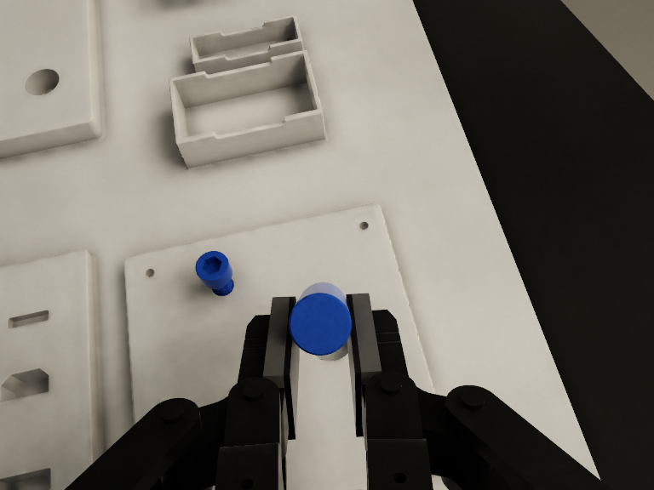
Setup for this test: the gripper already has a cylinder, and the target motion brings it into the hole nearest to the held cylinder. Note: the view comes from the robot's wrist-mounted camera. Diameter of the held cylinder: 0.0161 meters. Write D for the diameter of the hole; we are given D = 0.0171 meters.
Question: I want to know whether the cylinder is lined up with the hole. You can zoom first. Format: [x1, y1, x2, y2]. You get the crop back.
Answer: [190, 110, 500, 420]
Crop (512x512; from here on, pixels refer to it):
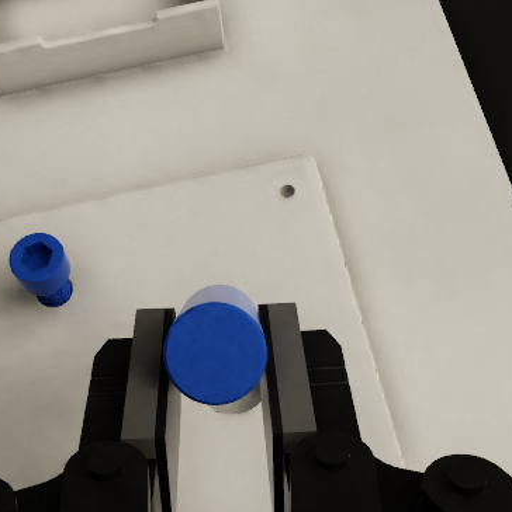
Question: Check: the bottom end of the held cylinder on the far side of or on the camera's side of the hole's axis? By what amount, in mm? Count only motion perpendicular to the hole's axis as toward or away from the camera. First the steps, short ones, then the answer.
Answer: Bottom at (219, 324), hole at (232, 377)
Gap along the axis ≈ 35.9 mm
Pushed straight in, it lands at (232, 384)
Its miss has a component of 6.4 px towards the camera
Scale that way ≈ 4.1 px/mm
Offset = 6.4 / 4.1 = 1.6 mm
Answer: Camera's side, 1.6 mm
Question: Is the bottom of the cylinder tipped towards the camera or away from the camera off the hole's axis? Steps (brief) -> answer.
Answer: Bottom at (219, 324)
30 mm back along its center line: (216, 340)
If it were straight, that would be at (205, 258)
The difference has a component of 74.0 px towards the camera
At about 5.22 px/mm, that's 74.0 / 5.22 = 14.2 mm
Its rear end leans asin(14.2 / 30) = 28° that way, so its bottom points away from the camera
Answer: Away
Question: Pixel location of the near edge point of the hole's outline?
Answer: (239, 413)
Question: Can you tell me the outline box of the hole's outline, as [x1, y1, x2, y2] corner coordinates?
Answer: [195, 343, 269, 413]
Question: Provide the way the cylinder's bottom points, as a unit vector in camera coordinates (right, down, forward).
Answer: [0.01, 0.00, 1.00]
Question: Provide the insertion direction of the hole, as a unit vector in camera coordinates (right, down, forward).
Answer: [0.08, 0.47, 0.88]
